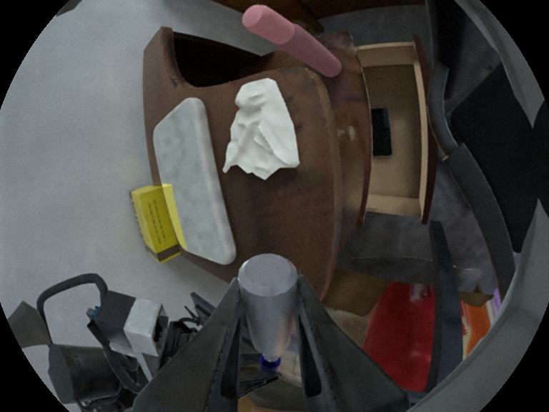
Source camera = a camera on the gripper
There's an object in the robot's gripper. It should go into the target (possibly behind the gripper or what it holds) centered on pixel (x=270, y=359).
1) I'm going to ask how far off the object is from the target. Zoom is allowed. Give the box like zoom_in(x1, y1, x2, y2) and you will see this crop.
zoom_in(210, 280, 310, 380)
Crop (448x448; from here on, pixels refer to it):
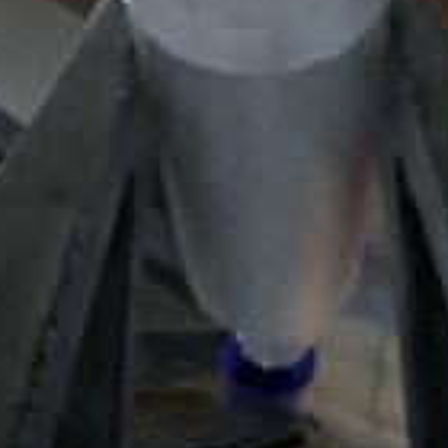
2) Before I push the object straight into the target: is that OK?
No. Swing the object's tail end 5° to the right and 5° away from the viewer, pivoting on its leading end. Then guide it straight in.
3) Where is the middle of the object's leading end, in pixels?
(275, 335)
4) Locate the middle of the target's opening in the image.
(268, 358)
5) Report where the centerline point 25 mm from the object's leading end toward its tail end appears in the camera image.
(271, 283)
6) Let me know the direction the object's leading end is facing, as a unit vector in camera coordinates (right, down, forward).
[0.01, 0.89, 0.45]
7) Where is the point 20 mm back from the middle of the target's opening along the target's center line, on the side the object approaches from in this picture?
(277, 315)
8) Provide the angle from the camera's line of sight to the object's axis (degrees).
21
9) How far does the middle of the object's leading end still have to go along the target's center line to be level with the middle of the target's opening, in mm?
10 mm
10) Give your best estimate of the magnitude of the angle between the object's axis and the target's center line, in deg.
7
